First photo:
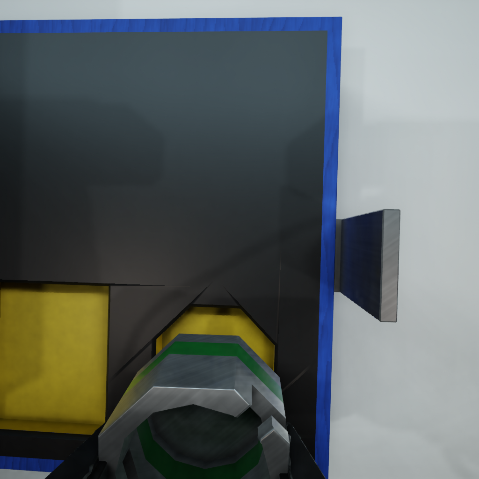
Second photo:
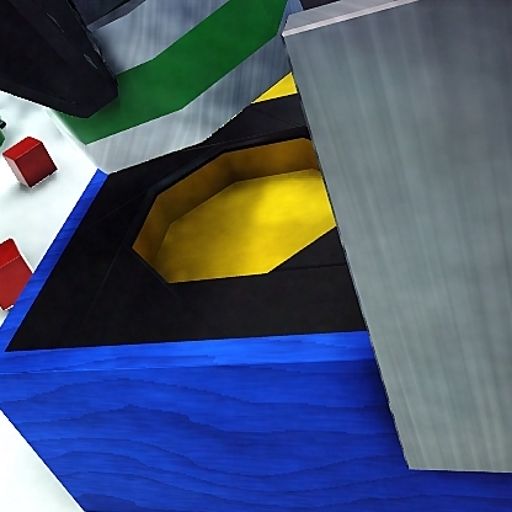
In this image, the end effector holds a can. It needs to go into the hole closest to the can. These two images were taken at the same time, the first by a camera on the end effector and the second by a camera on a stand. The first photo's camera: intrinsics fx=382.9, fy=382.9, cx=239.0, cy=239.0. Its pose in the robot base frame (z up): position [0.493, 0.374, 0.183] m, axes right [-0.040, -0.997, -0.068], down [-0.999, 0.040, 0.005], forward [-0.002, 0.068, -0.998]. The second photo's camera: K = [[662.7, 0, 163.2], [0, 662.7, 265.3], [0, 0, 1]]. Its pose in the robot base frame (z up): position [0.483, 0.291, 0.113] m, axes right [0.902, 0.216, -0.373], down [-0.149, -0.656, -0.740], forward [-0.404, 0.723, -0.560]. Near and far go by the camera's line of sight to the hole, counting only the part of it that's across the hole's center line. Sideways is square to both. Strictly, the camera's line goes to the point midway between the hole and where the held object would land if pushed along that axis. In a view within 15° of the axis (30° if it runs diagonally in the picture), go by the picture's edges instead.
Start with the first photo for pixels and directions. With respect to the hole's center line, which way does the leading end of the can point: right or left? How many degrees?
5° left
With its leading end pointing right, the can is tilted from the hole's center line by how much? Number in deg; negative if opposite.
-5
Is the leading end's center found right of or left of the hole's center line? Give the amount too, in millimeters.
2 mm right
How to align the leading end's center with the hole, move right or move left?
left
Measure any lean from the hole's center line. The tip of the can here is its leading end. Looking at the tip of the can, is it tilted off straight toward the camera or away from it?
Toward
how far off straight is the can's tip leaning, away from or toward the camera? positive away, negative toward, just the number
-6°
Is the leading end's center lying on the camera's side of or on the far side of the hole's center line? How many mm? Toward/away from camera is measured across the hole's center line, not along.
0 mm
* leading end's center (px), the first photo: [207, 401]
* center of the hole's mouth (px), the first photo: [212, 368]
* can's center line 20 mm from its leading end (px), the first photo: [198, 446]
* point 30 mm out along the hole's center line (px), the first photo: [198, 404]
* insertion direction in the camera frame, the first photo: [0.07, -0.01, 1.00]
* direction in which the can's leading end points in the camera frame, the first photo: [0.03, -0.13, 0.99]
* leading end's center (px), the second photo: [185, 88]
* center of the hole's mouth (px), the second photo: [239, 196]
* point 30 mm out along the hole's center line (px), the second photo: [184, 53]
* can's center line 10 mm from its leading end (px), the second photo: [156, 36]
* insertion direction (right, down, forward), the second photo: [0.37, 0.74, 0.56]
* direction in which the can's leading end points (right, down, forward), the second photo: [0.49, 0.69, 0.53]
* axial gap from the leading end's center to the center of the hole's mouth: 25 mm
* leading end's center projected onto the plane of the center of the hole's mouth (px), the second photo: [231, 204]
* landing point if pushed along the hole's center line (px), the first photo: [218, 372]
